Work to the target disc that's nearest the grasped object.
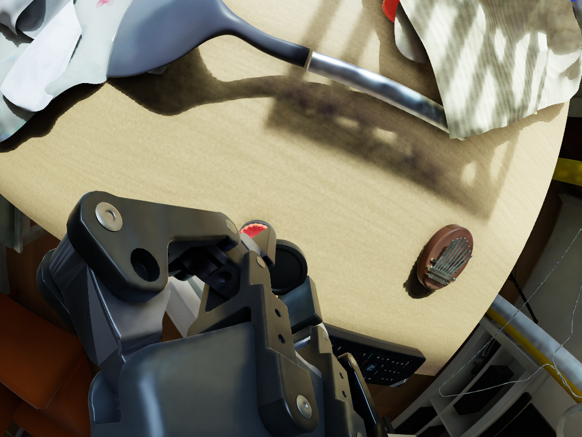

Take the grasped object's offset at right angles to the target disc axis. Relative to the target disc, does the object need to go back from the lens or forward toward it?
Back from the lens, 10.4 mm.
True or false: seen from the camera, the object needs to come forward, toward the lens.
False
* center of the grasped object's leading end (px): (278, 265)
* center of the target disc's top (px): (256, 245)
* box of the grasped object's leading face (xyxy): [249, 238, 306, 289]
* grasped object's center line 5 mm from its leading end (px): (277, 269)
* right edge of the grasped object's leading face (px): (306, 266)
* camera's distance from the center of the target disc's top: 20.1 cm
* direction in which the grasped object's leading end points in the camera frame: [-0.02, -0.28, 0.96]
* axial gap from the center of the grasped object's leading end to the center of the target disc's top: 56.7 mm
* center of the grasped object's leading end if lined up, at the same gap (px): (252, 281)
